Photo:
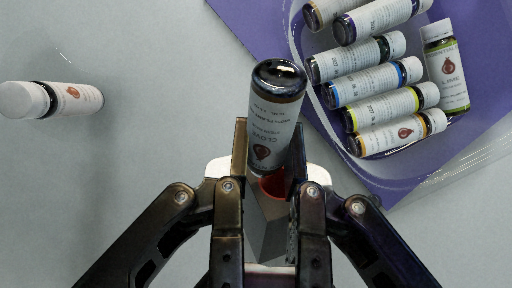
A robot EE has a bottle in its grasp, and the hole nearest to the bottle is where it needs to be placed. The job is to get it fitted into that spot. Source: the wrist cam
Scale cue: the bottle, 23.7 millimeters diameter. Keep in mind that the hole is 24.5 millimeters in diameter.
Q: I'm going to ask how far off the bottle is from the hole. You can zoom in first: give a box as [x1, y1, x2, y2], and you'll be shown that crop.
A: [150, 20, 370, 240]
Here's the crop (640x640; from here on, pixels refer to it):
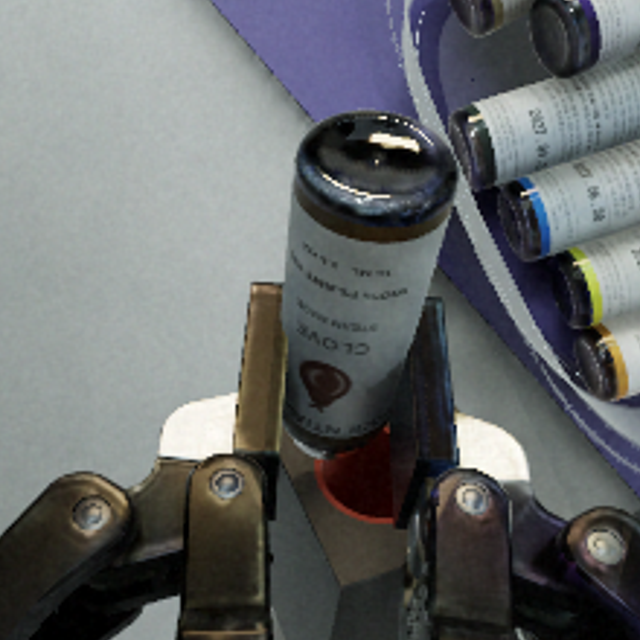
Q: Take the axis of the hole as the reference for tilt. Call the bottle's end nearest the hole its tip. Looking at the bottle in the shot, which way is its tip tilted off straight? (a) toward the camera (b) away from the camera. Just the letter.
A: b
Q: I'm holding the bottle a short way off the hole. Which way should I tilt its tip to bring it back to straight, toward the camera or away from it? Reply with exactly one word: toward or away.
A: toward
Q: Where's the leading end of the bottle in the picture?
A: (328, 427)
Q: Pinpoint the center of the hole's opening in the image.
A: (376, 471)
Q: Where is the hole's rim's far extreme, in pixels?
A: (382, 430)
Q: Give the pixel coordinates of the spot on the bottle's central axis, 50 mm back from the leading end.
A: (360, 255)
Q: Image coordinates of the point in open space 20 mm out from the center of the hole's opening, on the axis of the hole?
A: (390, 411)
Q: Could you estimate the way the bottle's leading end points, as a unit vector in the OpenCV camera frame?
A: [-0.08, 0.61, 0.78]
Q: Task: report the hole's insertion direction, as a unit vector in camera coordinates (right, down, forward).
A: [-0.08, 0.71, 0.70]
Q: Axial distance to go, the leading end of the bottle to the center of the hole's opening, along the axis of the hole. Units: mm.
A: 13.8 mm
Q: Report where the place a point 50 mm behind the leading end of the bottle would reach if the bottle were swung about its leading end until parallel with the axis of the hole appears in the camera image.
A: (358, 229)
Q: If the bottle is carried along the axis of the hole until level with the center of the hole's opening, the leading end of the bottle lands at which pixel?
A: (321, 468)
